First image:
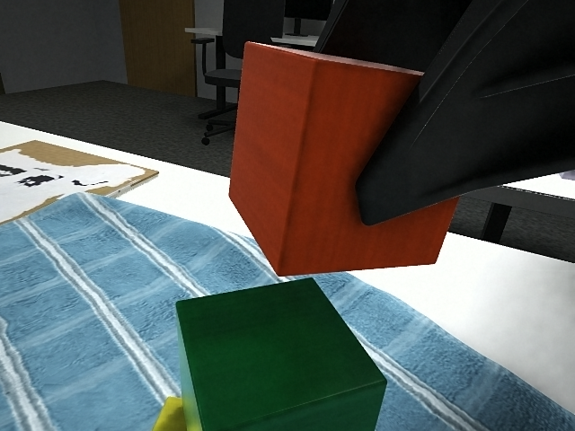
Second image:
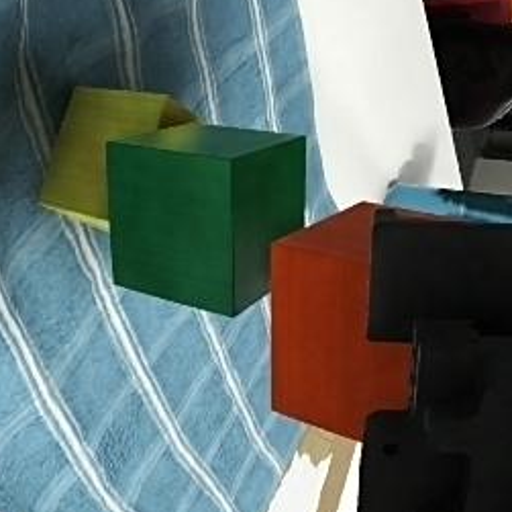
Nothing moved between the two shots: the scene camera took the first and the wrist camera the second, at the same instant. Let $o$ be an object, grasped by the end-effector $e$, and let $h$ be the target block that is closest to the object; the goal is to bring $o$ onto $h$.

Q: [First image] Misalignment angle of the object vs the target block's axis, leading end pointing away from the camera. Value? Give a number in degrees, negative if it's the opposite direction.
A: -4
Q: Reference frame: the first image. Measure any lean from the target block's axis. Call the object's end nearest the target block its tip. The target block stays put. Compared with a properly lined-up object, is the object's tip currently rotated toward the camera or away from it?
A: The tip is rotated 4° toward the camera.
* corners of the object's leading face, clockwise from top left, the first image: [227, 197], [351, 197], [436, 265], [276, 278]
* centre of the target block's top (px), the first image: [272, 336]
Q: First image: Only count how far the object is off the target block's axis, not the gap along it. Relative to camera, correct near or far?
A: Near
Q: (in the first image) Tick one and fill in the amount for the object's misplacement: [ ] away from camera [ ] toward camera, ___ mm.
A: Away from camera, 22.5 mm
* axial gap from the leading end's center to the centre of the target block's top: 26.0 mm
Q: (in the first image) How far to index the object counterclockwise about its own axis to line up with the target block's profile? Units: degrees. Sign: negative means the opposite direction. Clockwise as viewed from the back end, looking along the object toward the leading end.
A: 0
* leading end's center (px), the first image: [323, 228]
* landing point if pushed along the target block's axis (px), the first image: [314, 293]
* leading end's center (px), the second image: [317, 300]
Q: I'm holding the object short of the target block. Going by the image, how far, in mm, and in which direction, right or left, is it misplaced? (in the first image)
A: 12.2 mm, right
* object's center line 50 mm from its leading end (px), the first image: [359, 62]
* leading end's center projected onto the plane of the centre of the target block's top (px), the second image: [240, 284]
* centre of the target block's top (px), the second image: [273, 221]
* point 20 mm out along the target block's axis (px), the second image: [328, 230]
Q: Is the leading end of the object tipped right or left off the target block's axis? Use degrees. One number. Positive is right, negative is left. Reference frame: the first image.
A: -5
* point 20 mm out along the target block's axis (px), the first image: [275, 282]
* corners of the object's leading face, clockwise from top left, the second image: [269, 242], [361, 199], [354, 343], [269, 411]
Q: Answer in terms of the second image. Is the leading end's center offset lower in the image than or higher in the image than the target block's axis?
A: lower
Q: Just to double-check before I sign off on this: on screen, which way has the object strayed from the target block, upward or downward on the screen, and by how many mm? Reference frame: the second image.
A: Downward, 21.6 mm
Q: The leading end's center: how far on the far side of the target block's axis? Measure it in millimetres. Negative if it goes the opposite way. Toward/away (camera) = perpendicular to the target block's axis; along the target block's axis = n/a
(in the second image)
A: -13.7
